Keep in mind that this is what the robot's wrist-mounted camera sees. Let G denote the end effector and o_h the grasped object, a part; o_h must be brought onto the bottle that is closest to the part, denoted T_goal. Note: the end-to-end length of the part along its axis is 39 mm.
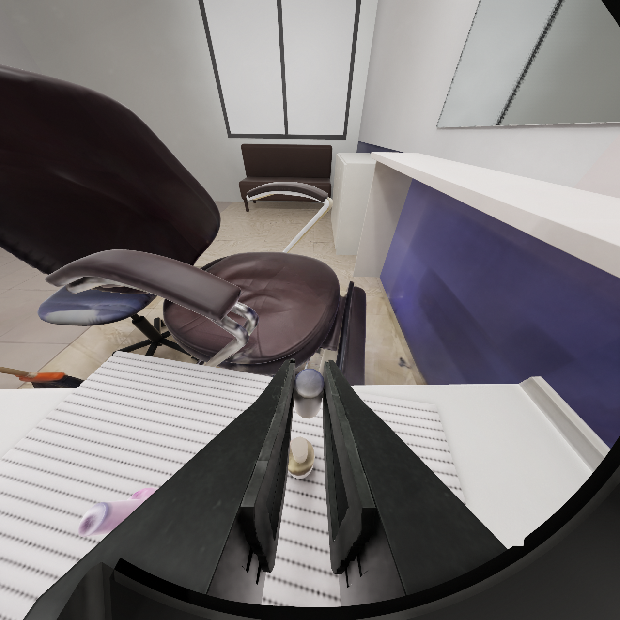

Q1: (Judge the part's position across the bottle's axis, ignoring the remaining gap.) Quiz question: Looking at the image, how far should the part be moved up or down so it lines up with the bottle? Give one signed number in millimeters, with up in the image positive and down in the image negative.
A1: -13.4 mm
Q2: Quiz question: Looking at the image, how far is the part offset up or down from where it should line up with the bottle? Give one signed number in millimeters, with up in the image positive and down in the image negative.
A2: +13.4 mm
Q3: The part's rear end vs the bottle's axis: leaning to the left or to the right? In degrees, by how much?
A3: right, 1°
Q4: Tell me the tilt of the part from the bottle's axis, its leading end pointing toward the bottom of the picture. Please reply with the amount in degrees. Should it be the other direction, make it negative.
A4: -5
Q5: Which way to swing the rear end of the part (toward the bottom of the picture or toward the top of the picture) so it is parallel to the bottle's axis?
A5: up
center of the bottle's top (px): [299, 446]
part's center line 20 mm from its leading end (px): [308, 394]
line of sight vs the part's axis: 13°
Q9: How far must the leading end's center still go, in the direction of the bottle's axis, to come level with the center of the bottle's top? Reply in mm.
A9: Can't tell exactly from nearly end-on: about 33 to 51 mm. A side view would help.
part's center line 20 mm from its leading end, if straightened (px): [307, 391]
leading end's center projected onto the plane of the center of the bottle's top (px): [307, 425]
